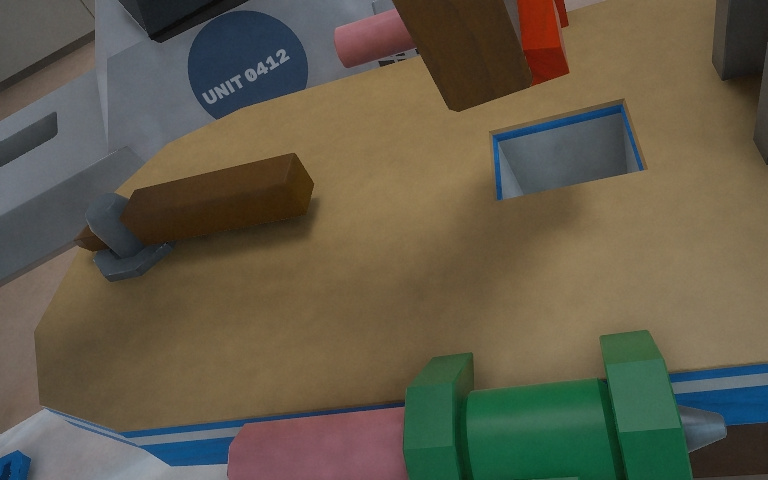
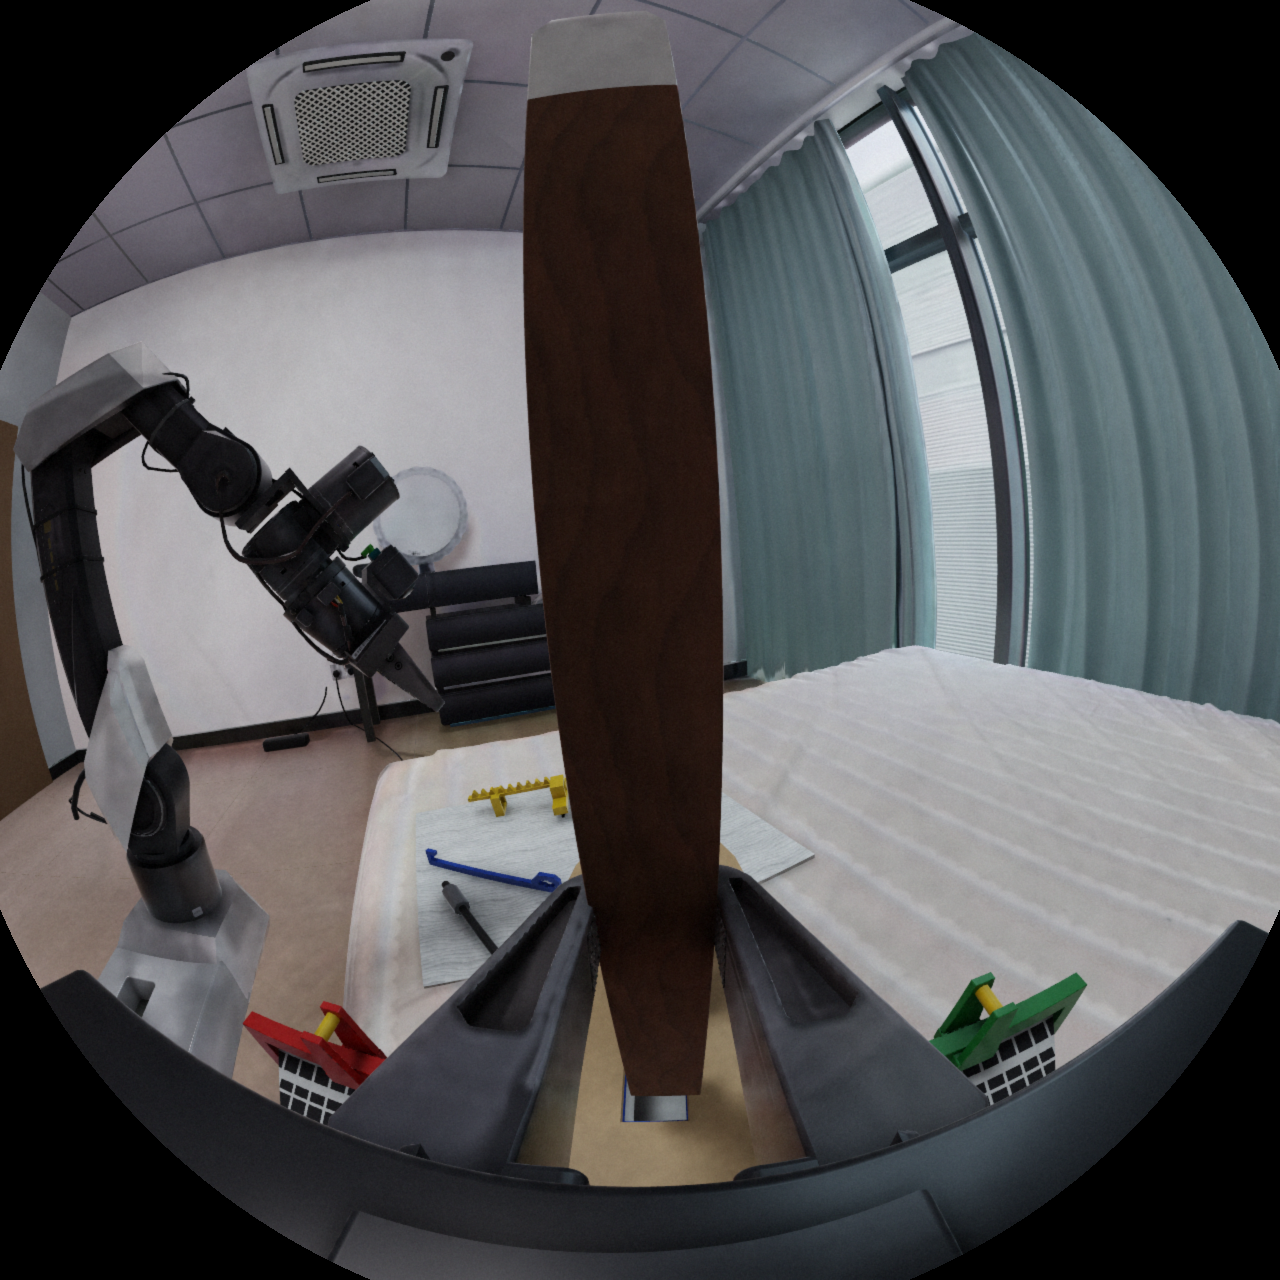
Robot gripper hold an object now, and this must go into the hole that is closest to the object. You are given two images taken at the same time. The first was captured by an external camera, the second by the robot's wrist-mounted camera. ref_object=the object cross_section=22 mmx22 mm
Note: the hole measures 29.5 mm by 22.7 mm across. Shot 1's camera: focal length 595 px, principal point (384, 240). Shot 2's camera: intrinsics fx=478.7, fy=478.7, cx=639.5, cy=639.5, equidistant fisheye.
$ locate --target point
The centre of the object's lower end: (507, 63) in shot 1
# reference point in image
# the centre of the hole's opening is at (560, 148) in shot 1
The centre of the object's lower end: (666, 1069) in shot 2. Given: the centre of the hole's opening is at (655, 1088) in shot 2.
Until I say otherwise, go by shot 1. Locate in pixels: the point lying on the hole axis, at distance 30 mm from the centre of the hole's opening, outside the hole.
(537, 32)
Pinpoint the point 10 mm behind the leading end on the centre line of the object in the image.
(489, 19)
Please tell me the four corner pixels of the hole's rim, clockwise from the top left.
(489, 131), (623, 99), (646, 168), (494, 200)
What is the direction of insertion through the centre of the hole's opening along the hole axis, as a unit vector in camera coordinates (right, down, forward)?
[0.35, 0.64, 0.68]
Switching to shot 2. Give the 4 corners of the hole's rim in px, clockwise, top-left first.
(624, 1057), (685, 1055), (689, 1120), (621, 1121)
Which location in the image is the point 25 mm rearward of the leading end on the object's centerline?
(664, 1041)
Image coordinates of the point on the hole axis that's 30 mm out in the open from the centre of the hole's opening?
(650, 1053)
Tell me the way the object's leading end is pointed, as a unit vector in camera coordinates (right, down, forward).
[0.06, 0.96, 0.29]
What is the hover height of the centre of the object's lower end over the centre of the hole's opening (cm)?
2.85
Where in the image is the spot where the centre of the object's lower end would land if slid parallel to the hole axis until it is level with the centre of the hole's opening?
(669, 1101)
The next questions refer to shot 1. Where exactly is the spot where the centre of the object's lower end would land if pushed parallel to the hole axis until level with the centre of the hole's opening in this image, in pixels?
(534, 170)
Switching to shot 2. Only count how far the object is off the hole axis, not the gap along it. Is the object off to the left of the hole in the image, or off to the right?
It's off to the right.
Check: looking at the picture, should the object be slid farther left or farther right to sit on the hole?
Farther left
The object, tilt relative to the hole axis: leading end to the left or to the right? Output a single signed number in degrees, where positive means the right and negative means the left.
-0.6
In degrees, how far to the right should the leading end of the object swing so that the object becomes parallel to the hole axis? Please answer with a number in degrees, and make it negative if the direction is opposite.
+0.6
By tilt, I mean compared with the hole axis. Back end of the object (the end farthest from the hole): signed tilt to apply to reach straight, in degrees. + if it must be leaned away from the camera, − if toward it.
6.6°
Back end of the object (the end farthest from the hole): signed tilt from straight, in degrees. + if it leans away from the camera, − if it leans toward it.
-6.6°
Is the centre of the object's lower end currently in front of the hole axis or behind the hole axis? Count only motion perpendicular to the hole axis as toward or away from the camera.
In front
